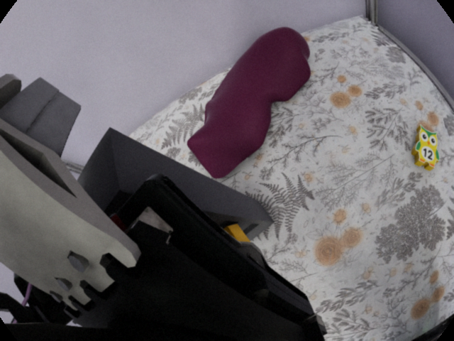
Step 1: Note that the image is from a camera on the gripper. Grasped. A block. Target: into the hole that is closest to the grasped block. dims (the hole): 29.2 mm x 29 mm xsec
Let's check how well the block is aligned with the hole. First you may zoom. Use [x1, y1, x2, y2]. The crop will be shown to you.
[160, 190, 260, 290]
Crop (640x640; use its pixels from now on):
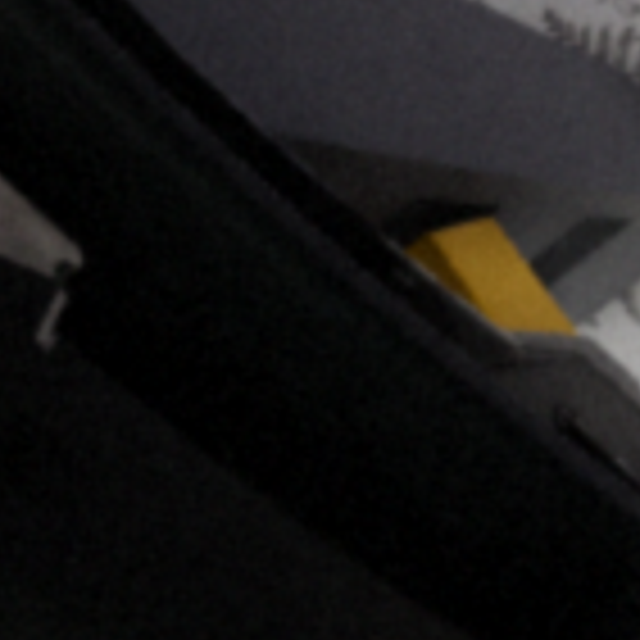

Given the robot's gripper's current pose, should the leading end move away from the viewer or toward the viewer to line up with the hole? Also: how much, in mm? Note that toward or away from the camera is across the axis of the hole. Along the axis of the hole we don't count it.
Can't tell exactly from this view: somewhere between 0.0 mm and 10.0 mm away. A closer look or another angle would help.

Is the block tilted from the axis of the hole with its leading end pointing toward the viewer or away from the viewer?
toward

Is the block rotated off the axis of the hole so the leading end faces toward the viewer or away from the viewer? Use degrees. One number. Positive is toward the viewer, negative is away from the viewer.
8

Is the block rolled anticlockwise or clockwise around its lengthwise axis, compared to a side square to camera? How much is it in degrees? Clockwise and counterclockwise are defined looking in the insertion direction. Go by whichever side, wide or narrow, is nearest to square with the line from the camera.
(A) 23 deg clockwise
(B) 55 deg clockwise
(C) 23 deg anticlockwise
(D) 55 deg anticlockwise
C
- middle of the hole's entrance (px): (387, 261)
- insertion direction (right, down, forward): [-0.52, -0.69, 0.51]
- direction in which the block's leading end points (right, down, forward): [-0.57, -0.73, 0.37]
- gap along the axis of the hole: 3.8 mm
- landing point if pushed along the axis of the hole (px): (380, 251)
